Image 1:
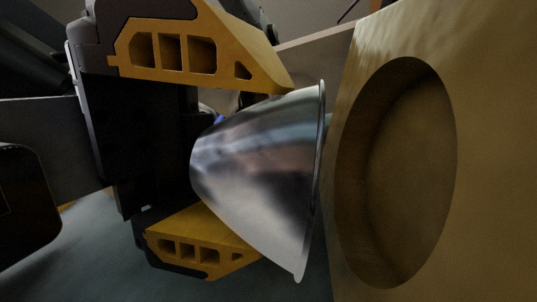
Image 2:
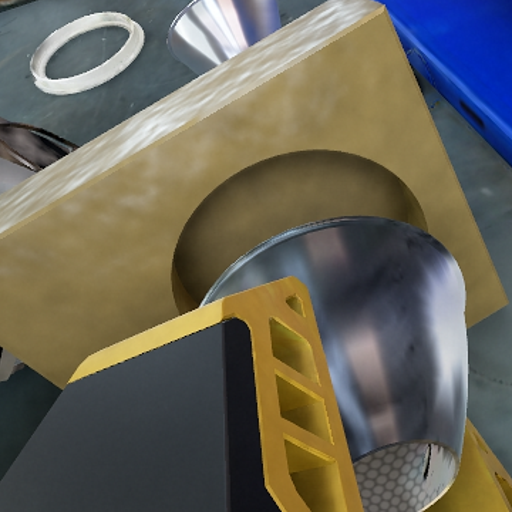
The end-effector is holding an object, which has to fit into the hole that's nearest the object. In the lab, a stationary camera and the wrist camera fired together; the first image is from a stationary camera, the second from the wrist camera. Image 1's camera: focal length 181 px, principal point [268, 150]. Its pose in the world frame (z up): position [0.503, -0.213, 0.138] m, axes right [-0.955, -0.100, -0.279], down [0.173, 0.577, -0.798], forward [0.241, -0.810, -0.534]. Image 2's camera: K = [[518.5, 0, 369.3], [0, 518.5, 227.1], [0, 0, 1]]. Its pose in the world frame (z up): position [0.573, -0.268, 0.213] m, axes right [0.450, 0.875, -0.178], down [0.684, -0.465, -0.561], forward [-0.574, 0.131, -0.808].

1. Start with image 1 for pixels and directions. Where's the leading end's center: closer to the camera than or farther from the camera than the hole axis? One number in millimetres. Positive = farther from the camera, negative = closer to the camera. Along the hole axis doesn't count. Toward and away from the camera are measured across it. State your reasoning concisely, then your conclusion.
Image 1: leading end at [308, 175], hole at [363, 167]
Image 2: leading end at [336, 333], hole at [309, 272]
Let g be the gap along the axis, d the offset away from image 1's camera, and s the offset downward in image 1
s ≈ 6.5 mm
In image 1 it looks 20.0 mm out along the axis: 0.92 g + 0.38 d - 0.02 s = 20.0
In image 2 it looks 0.8 mm across the axis (right is positive): -0.71 d + 0.71 s = 0.8
Solving: g = 19.7 mm, d = 5.4 mm
Answer: 5.4

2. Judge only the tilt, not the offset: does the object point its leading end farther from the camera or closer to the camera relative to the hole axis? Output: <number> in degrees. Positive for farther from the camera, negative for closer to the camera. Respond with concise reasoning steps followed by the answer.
If it were straight, the object would be seen about 82° from end-on
It's seen about 86° from end-on
Its rear end leans 86 - 82 = 4° farther from the camera, so its leading end points closer to the camera
Answer: -4

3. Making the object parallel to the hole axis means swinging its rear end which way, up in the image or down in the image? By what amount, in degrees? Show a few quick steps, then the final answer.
Leading end at [308, 175]
30 mm back along its center line: [240, 165]
If it were straight, that would be at [239, 164]
The difference has a component of 1.2 px down in the image
At about 2.25 px/mm, that's 1.2 / 2.25 = 0.5 mm
Its rear end leans asin(0.5 / 30) = 1° that way, so its leading end points up in the image
Answer: 1 degree up
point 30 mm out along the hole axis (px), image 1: [286, 155]
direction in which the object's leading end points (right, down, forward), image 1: [0.98, 0.12, -0.16]
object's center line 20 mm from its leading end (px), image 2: [356, 391]
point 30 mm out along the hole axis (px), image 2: [335, 338]
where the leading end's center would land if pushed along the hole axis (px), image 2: [320, 292]
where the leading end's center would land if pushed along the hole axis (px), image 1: [355, 182]
